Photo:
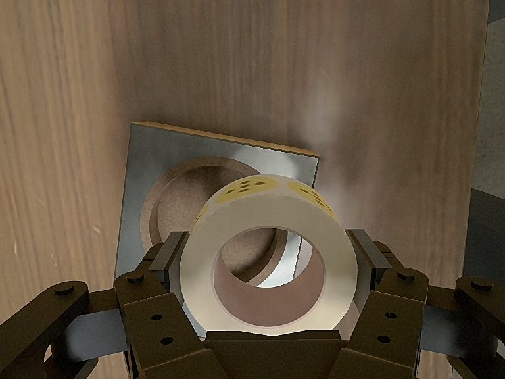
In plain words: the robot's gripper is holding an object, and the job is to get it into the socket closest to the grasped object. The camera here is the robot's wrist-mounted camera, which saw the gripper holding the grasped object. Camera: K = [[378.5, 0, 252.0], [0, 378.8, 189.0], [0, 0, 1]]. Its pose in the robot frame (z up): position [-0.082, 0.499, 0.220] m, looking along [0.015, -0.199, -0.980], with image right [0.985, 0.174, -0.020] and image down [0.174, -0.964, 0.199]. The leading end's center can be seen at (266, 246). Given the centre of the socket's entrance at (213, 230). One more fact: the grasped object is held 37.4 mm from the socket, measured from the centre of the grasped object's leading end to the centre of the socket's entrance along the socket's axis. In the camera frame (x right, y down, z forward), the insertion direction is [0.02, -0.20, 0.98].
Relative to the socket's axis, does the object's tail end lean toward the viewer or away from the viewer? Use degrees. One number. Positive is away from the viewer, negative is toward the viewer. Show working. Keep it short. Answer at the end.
If it were straight, the object would be seen about 20° from end-on
It's seen about 25° from end-on
Its tail end leans 25 - 20 = 5° away from the viewer, so its leading end points toward the viewer
Answer: 5
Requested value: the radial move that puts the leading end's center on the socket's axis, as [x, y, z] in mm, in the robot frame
[-25.8, -9.4, 0.0]
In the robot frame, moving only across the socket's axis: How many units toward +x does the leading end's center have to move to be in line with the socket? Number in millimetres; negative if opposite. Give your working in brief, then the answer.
Move to the right ≈ -25.7 mm, along [1.00, -0.01, 0.00]
Move away from the viewer ≈ 9.6 mm, along [-0.01, -1.00, 0.00]
x: -25.7 × 1.0 + 9.6 × -0.01 = -25.8 mm
Answer: -25.8
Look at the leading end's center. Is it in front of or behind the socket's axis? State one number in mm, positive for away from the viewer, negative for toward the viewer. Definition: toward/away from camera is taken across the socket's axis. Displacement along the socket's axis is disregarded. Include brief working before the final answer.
Leading end at (266, 246), socket at (213, 230)
Gap along the axis ≈ 37.4 mm
Pushed straight in, it lands at (265, 221)
Its miss has a component of 17.7 px toward the viewer
Scale that way ≈ 1.84 px/mm
Offset = 17.7 / 1.84 = 9.6 mm
Answer: -9.6
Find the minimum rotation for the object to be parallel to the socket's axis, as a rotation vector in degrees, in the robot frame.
[-5, -1, 0]
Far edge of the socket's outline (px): (203, 289)
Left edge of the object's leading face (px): (192, 233)
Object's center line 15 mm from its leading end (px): (267, 262)
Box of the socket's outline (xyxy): [149, 166, 278, 289]
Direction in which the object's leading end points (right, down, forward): [0.01, -0.28, 0.96]
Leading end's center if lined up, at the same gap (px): (203, 256)
